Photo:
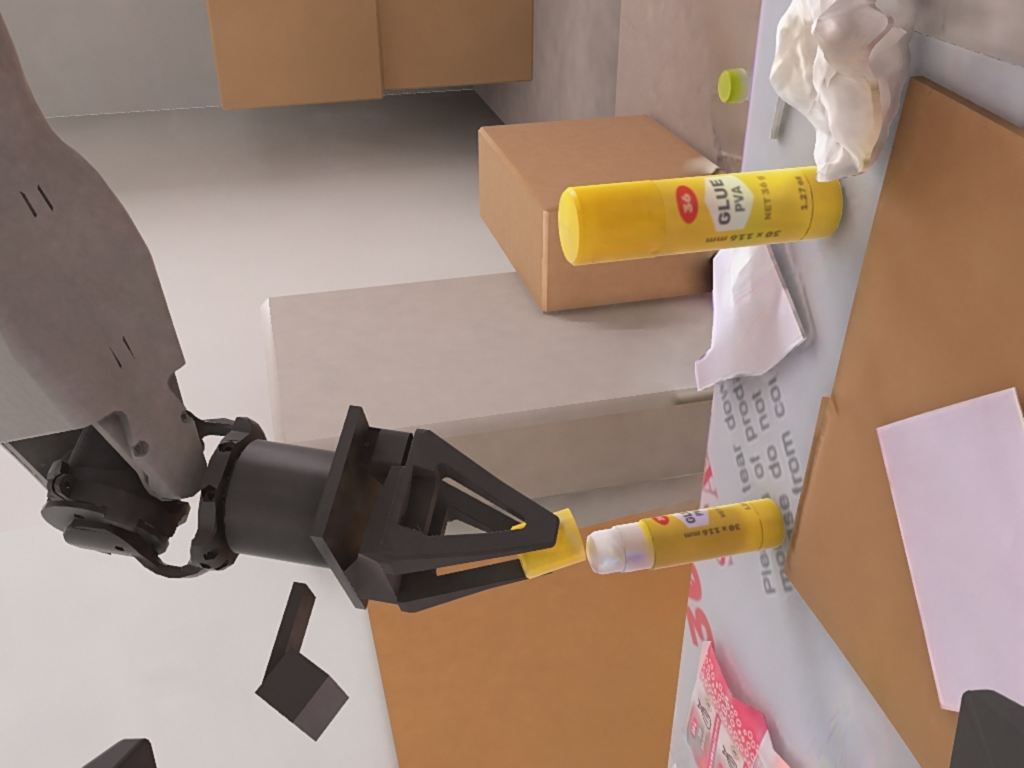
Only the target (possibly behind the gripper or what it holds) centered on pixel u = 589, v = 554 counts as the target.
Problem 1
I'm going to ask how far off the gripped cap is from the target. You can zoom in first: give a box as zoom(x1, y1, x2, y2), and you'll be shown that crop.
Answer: zoom(490, 450, 620, 580)
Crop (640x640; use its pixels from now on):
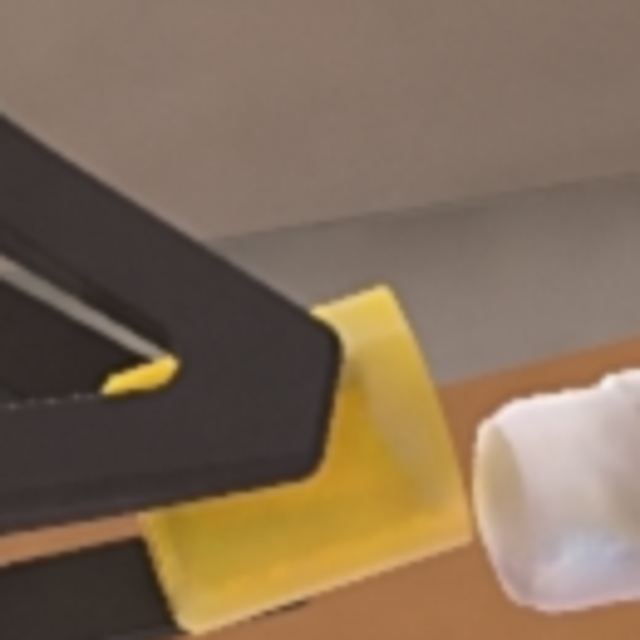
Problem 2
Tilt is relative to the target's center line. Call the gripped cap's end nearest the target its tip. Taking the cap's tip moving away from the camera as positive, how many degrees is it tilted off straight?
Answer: -8°
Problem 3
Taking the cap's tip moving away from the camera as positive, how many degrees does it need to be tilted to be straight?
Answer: 8°
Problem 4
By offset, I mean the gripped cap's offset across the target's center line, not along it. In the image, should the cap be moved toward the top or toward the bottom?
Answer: Bottom
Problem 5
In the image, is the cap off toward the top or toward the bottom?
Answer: Top
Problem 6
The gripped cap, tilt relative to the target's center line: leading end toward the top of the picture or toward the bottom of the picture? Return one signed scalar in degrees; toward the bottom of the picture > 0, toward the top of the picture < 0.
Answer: -9
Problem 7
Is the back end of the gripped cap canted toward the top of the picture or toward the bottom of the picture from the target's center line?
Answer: Down
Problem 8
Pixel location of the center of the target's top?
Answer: [490, 514]
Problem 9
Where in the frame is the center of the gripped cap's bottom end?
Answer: [425, 413]
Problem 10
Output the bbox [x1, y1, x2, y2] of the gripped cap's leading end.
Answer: [380, 286, 471, 540]
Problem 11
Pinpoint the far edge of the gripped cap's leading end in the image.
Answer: [410, 414]
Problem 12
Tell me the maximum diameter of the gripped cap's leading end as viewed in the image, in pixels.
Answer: 268
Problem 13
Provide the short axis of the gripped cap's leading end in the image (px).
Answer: 31
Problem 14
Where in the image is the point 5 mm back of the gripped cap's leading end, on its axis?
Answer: [377, 429]
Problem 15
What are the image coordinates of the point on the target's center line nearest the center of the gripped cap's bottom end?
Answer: [440, 523]
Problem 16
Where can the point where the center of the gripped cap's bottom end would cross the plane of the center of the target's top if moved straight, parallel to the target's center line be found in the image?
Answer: [475, 404]
